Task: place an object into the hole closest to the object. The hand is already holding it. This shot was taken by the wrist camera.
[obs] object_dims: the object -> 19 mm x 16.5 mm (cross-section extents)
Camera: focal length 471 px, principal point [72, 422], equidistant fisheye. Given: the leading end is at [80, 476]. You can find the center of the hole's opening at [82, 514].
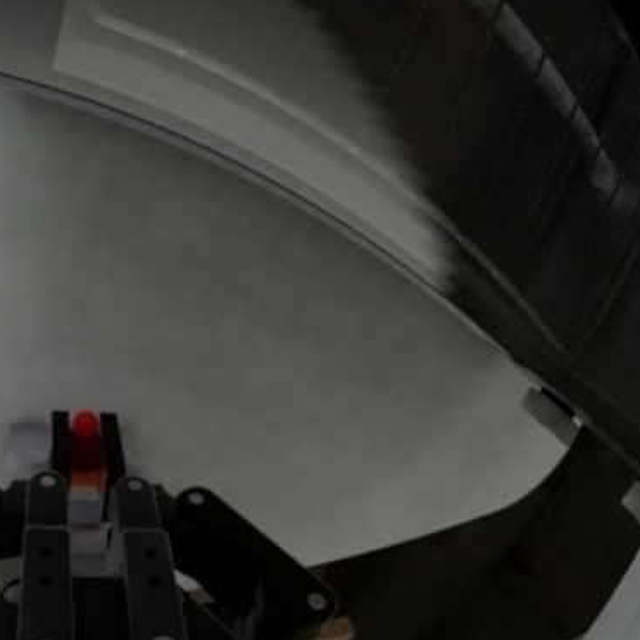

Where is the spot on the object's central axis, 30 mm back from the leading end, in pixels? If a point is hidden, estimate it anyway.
[86, 414]
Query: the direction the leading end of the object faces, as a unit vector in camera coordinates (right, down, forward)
[-0.07, 0.82, 0.57]
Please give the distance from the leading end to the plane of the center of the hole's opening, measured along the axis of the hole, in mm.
23.7 mm
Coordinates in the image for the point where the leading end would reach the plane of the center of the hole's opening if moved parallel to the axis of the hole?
[76, 513]
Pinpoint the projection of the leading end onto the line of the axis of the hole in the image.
[87, 477]
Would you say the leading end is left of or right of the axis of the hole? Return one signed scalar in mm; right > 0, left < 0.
-2.8
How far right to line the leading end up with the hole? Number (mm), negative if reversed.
+2.8
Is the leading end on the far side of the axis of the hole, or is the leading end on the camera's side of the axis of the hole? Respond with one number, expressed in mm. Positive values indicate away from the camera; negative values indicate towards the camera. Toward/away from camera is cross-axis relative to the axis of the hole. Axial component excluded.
+0.2
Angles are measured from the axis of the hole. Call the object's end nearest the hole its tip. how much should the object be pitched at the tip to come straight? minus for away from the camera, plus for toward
-4°
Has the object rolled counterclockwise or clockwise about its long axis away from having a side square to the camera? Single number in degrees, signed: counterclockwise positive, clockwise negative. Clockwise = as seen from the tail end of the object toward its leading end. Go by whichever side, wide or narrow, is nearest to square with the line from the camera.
+7
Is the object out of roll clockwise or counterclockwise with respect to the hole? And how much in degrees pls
0°
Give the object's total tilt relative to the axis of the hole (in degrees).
4°
